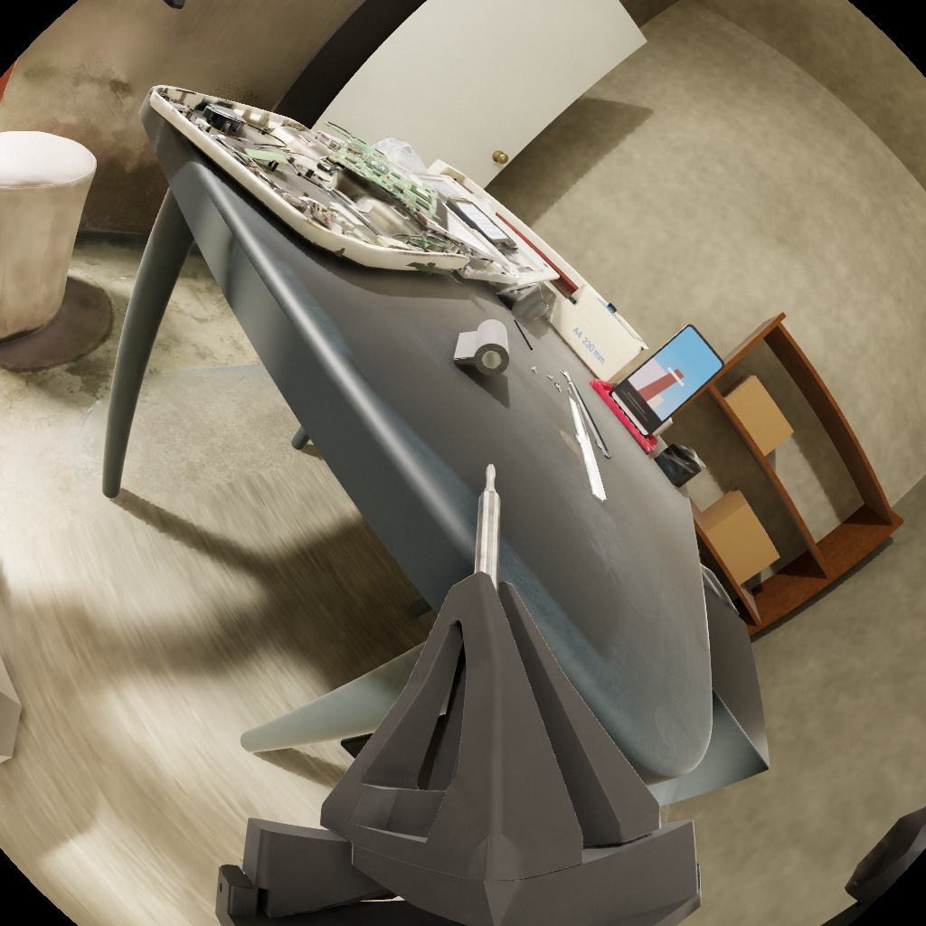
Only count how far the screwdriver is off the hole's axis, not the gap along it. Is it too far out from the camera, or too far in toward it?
Too far out from the camera, 6 mm.
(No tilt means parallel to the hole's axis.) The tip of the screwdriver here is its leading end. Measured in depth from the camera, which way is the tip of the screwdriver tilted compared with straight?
Toward the camera
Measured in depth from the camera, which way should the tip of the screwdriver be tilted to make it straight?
Away from the camera
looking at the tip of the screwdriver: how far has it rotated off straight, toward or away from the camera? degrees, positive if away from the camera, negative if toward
-12°
